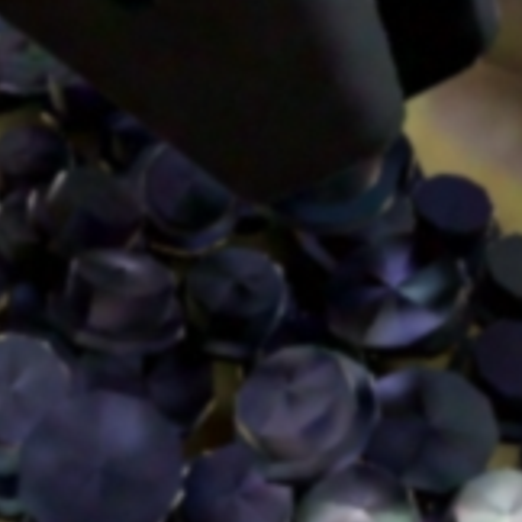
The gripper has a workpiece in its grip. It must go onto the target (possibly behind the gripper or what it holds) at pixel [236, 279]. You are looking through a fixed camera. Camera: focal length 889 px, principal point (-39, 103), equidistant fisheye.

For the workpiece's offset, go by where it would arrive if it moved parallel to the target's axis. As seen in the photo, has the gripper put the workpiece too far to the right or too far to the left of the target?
It has put it too far to the right.

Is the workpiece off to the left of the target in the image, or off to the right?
It's off to the right.

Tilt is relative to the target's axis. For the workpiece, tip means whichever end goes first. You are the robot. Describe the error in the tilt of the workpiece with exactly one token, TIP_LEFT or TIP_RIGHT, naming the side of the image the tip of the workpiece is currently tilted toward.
TIP_LEFT

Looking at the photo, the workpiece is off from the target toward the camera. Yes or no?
Yes

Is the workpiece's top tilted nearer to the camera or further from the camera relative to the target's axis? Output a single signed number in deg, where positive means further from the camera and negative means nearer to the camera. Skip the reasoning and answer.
-4

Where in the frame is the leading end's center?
(311, 165)

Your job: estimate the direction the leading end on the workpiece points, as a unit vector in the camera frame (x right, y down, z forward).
[0.08, 0.74, 0.67]

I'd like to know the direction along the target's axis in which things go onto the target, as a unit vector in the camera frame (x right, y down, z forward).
[0.16, 0.80, 0.58]

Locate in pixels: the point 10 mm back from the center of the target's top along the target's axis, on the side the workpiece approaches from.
(242, 204)

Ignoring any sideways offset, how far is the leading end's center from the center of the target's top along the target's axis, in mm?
22 mm

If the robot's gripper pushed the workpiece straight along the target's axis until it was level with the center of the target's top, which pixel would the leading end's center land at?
(284, 347)
